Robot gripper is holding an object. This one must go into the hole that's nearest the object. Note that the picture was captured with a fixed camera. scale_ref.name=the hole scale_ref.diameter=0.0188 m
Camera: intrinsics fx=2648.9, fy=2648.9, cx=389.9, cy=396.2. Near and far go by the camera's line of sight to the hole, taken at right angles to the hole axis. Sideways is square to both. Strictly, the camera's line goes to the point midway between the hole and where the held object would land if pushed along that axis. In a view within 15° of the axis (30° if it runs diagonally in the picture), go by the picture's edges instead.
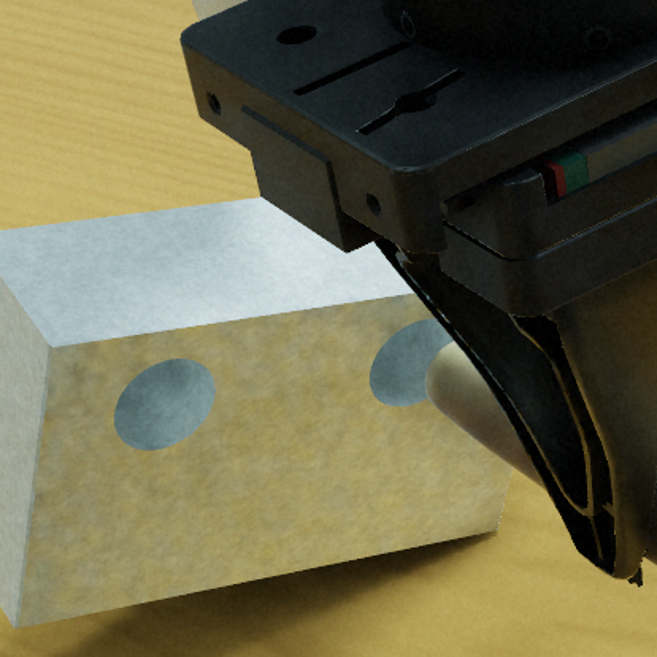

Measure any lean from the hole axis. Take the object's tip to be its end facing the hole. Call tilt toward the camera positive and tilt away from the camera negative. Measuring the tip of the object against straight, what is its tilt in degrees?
-7°

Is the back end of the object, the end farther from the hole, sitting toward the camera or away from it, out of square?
Toward the camera

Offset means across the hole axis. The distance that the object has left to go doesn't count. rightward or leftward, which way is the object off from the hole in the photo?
rightward

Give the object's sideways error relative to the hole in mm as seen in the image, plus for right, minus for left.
+4 mm

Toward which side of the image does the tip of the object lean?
Left
